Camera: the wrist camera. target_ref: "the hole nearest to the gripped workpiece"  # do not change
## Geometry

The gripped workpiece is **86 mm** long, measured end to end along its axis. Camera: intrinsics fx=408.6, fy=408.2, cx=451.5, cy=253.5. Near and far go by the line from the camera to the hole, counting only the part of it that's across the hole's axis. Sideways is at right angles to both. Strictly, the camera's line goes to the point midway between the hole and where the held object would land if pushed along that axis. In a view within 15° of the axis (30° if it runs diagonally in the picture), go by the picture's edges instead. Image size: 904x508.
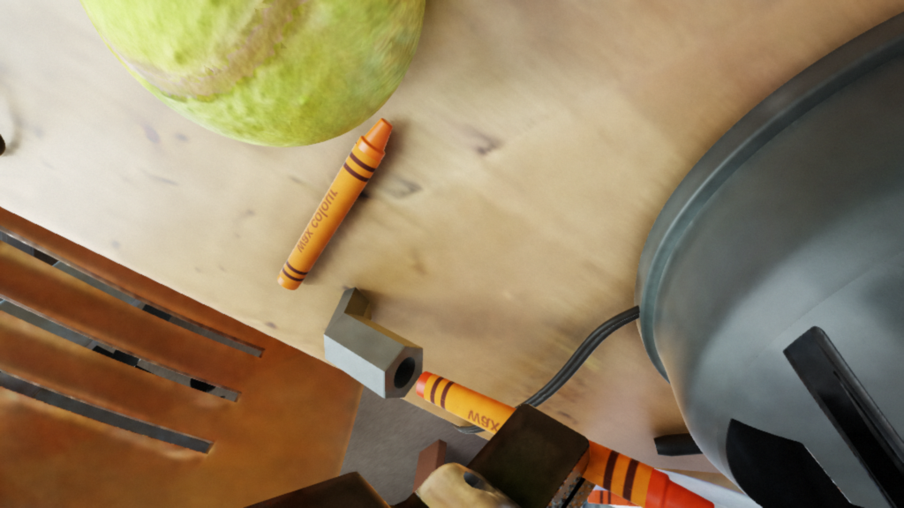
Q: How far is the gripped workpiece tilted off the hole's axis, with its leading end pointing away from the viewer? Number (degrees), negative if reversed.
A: 8
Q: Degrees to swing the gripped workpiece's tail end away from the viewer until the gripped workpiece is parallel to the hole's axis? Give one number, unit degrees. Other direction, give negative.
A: 8
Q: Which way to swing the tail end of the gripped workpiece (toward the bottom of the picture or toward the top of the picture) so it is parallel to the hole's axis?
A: Down
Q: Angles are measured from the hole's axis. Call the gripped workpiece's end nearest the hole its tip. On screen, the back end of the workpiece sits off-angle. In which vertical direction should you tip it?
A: Down
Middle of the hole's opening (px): [404, 372]
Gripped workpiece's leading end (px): [421, 383]
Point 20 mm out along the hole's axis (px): [447, 398]
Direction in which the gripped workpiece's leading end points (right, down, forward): [-0.75, -0.12, 0.64]
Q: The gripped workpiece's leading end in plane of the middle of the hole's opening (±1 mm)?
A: No
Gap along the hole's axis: 0.0087 m
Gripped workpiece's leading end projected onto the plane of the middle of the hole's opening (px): [403, 372]
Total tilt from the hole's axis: 9°
